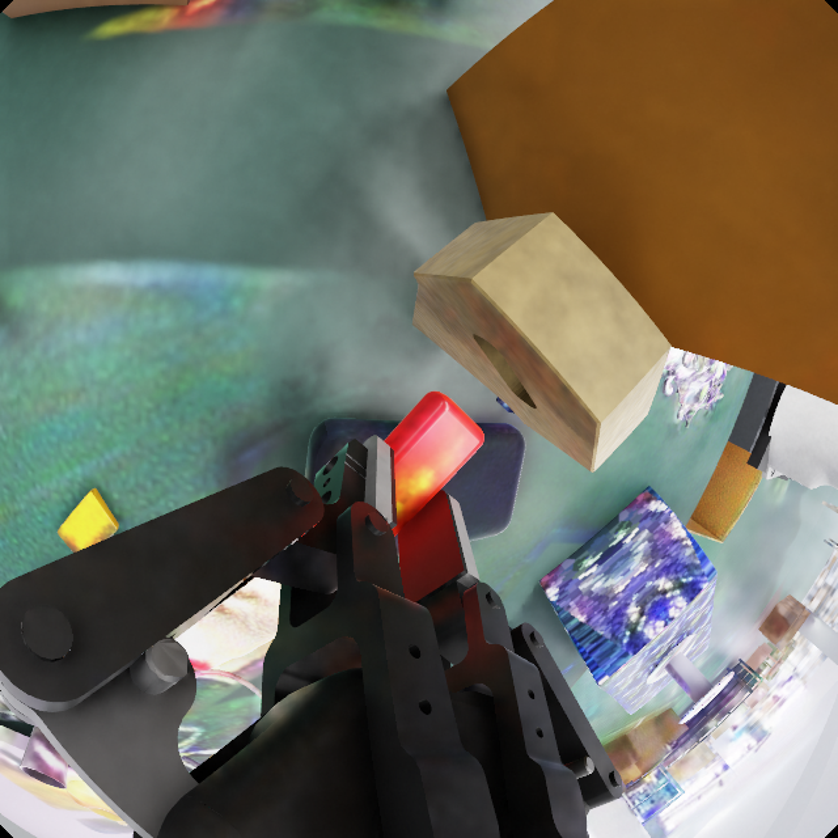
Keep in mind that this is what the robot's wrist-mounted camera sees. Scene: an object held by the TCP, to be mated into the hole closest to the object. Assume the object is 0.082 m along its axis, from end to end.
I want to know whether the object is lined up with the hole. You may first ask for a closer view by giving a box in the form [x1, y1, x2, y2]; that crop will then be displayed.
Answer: [360, 260, 620, 520]
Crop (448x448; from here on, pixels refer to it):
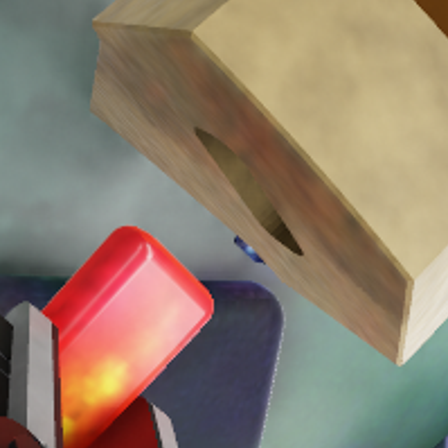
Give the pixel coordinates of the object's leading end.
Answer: [177, 260]
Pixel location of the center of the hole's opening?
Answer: [250, 193]
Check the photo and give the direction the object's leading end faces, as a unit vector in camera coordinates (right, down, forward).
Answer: [0.67, -0.74, -0.05]
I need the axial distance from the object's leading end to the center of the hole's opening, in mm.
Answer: 17.6 mm
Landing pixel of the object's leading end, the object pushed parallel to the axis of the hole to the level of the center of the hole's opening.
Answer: [246, 196]
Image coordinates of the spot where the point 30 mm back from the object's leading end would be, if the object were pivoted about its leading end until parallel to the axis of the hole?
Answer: [56, 370]
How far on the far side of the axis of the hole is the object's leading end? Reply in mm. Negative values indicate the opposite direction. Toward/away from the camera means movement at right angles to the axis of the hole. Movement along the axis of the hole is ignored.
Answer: 3.8
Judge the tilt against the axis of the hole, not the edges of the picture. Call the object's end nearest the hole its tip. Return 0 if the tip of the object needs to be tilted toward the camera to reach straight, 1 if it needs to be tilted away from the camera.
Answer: 1
